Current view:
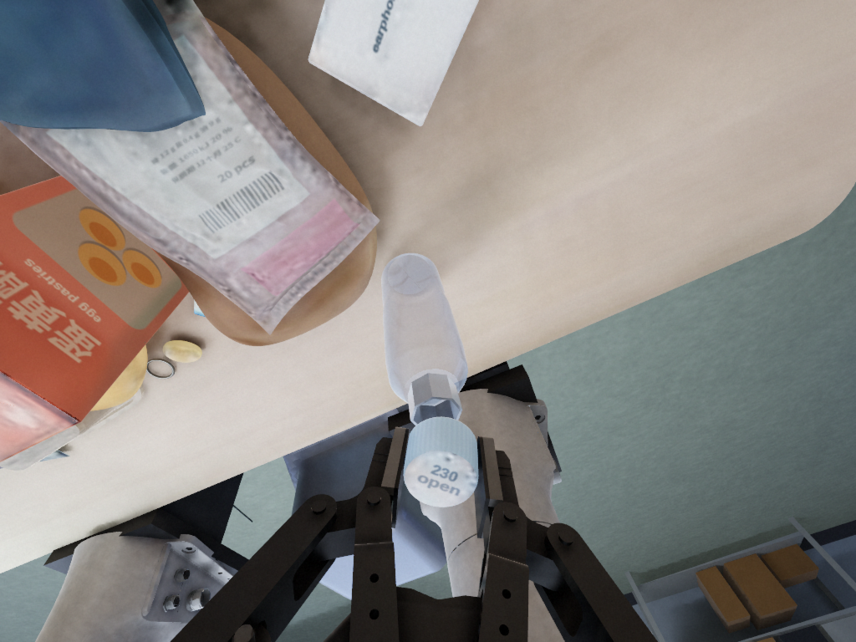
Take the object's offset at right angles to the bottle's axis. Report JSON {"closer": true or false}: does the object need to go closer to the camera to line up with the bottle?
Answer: {"closer": false}
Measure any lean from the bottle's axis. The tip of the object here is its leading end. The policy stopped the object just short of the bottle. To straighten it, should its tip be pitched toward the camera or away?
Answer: Its tip should be pitched toward the camera.
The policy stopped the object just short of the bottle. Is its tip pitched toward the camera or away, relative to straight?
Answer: Its tip is pitched away from the camera.
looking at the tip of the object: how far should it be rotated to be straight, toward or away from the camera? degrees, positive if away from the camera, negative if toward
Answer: -14°
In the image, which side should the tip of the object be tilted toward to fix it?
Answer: Left
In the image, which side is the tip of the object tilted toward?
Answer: Right
